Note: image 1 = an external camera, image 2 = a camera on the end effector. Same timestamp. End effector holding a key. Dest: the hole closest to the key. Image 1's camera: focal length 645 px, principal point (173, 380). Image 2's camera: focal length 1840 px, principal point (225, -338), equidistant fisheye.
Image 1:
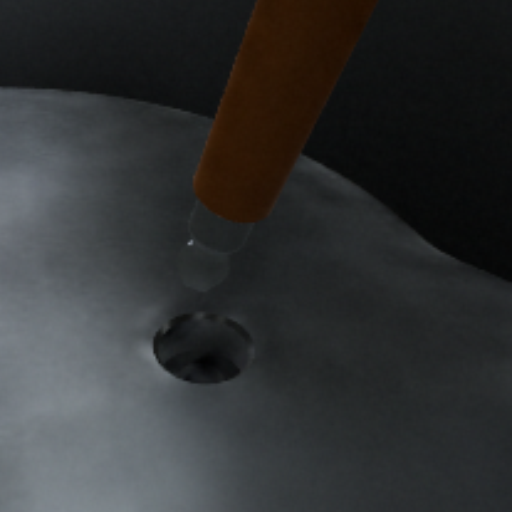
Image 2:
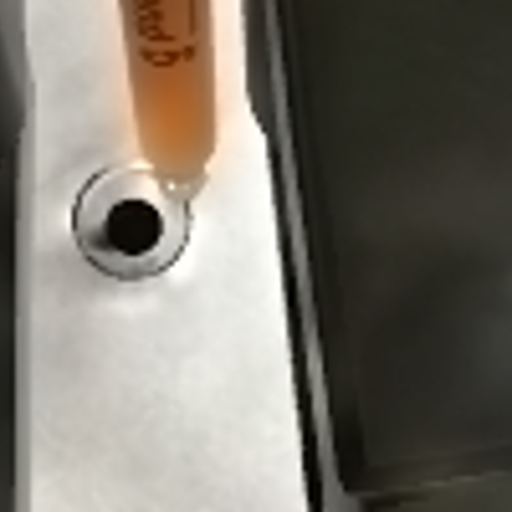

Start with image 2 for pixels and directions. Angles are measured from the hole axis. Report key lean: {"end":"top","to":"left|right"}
{"end":"top","to":"left"}

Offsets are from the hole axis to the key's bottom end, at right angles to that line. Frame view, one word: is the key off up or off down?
up

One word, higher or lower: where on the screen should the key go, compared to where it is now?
lower

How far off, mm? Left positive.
-5 mm

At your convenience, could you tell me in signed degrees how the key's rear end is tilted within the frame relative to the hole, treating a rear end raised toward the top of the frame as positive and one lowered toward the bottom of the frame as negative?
+15°

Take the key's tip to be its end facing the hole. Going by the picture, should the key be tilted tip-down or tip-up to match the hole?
tip-up
